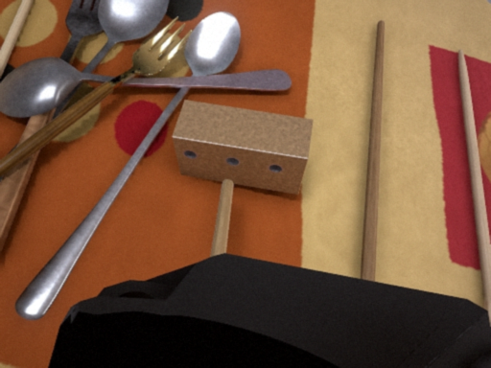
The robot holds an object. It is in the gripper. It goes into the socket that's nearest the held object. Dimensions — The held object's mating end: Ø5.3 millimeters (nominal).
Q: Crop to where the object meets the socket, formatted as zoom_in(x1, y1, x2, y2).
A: zoom_in(170, 140, 280, 250)
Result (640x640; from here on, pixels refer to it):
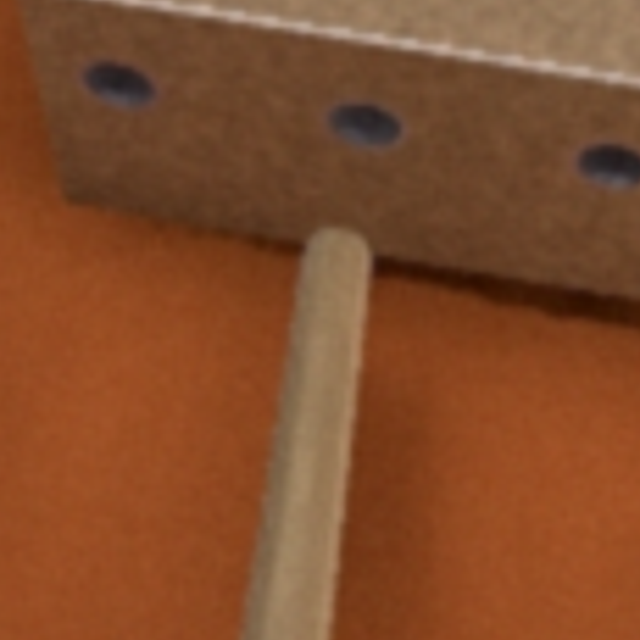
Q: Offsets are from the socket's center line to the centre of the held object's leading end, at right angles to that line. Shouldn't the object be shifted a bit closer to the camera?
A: No
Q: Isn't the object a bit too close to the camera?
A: Yes
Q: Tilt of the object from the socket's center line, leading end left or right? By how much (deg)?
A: Left, 3.9°
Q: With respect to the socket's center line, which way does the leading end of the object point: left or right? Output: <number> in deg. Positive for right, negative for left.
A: -3.9
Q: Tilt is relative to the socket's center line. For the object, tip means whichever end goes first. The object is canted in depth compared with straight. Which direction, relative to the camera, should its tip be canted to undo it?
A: Toward the camera
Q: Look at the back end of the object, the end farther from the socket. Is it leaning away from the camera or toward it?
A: Toward it
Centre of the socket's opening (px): [364, 125]
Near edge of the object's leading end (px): [343, 221]
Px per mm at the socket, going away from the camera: 6.5
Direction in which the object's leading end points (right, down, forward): [0.06, -0.69, 0.72]
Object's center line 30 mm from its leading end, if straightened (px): [253, 603]
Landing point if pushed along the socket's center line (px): [374, 95]
